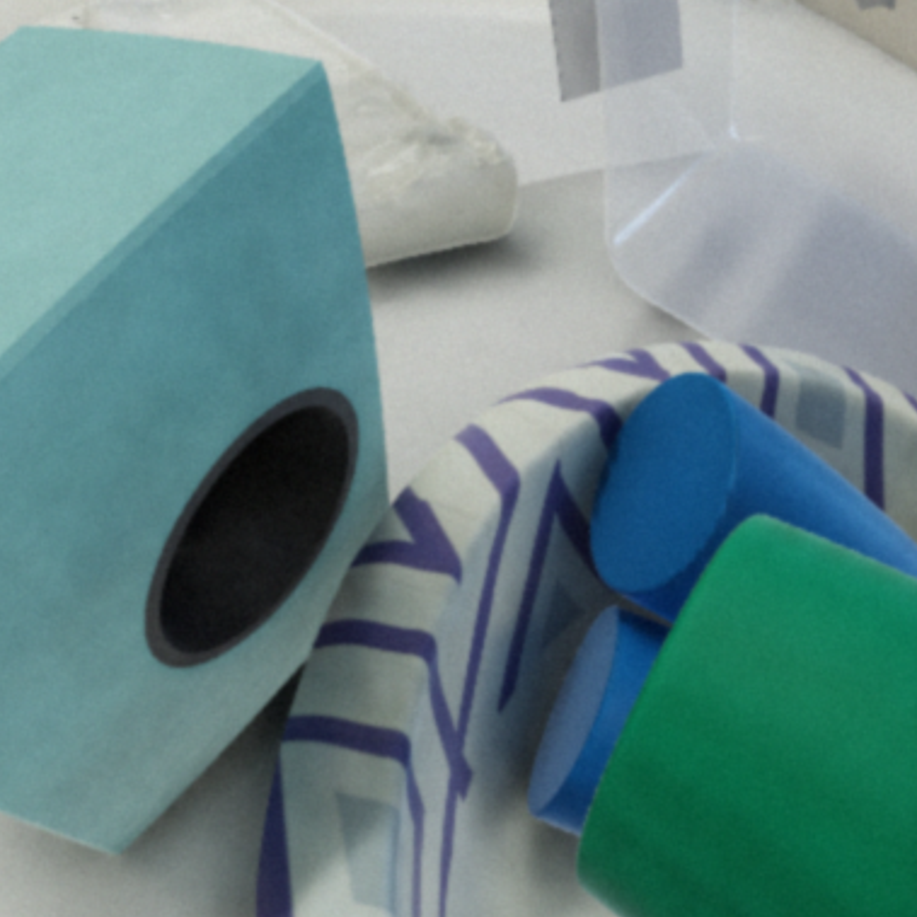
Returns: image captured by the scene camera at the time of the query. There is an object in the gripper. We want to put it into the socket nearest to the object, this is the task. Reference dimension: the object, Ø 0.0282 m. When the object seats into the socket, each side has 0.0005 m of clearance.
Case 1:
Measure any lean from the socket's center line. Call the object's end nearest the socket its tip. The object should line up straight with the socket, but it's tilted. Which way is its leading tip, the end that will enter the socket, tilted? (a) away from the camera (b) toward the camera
a
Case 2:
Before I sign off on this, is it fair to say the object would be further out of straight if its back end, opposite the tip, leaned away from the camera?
No
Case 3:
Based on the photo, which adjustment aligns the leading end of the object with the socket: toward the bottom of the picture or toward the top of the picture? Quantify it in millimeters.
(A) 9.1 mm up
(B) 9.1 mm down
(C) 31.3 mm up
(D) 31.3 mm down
B
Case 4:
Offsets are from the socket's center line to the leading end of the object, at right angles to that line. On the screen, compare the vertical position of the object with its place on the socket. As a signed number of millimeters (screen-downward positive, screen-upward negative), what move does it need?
+9.1 mm
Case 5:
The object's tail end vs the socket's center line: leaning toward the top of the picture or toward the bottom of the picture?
Up
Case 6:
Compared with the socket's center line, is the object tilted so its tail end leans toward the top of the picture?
Yes
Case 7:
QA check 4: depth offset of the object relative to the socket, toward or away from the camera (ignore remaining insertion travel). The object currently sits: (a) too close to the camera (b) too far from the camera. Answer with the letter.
a
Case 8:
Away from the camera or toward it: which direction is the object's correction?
Away from the camera.
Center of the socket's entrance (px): (263, 536)
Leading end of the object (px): (689, 710)
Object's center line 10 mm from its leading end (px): (800, 776)
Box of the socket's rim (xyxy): [160, 406, 348, 652]
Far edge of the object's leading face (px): (715, 737)
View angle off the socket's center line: 65.2°
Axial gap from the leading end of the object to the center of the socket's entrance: 42.4 mm
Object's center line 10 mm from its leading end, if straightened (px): (785, 790)
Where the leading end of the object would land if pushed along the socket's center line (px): (263, 421)
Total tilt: 23.1°
